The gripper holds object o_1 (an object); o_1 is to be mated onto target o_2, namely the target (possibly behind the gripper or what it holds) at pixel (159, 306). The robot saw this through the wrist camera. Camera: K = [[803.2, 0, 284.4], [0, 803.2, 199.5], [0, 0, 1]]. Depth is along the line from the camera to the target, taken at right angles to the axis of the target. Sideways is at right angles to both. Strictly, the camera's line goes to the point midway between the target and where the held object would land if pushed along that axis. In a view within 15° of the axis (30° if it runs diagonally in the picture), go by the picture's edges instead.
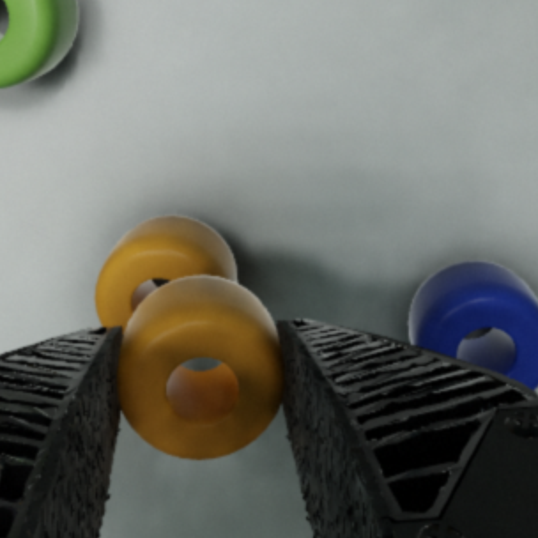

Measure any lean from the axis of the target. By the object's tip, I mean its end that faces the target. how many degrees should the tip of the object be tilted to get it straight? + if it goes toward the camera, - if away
+5°

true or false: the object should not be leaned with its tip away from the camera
true

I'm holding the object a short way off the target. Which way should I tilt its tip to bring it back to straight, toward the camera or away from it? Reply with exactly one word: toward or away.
toward

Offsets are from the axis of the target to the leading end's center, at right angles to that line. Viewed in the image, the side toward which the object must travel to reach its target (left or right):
Left

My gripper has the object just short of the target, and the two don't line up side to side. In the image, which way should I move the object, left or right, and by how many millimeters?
Left, 9.6 mm

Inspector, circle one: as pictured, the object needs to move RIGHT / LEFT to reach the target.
Left

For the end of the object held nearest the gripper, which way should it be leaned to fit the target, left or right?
left

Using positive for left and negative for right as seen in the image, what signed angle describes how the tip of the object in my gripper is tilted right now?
8°

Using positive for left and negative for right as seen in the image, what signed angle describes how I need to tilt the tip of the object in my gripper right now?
-8°
